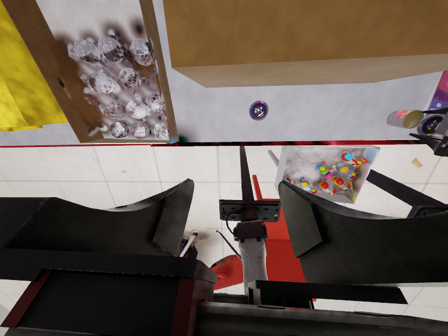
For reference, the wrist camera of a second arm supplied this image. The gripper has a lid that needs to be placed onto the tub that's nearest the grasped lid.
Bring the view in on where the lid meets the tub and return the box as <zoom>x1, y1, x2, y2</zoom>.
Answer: <zoom>348, 60, 448, 160</zoom>
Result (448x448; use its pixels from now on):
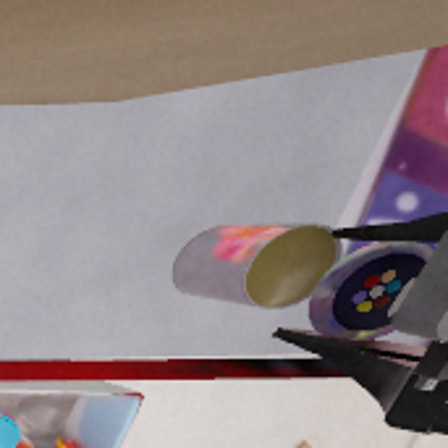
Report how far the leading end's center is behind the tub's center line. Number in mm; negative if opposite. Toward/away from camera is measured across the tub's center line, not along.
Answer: 10.7
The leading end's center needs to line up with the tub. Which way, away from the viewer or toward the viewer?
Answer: Toward
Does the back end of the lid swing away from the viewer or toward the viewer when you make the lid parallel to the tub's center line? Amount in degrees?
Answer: 2.1° away
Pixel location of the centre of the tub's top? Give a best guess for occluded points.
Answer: [292, 267]
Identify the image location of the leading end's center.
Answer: [367, 291]
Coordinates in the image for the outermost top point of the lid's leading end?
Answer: [399, 240]
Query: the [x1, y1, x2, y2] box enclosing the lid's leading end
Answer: [308, 240, 429, 339]
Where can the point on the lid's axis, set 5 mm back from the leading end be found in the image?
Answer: [379, 292]
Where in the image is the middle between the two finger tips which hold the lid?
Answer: [301, 285]
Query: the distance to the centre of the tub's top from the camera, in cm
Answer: 58.4 cm
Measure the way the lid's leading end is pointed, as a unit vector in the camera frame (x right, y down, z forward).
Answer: [0.12, -0.39, 0.91]
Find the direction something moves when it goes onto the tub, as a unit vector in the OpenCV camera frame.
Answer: [0.08, -0.39, 0.92]
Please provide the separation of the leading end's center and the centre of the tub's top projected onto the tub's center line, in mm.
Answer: 28.1
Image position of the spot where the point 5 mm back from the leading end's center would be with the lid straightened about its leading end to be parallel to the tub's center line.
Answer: [380, 292]
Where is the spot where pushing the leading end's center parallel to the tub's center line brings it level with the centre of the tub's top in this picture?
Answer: [304, 285]
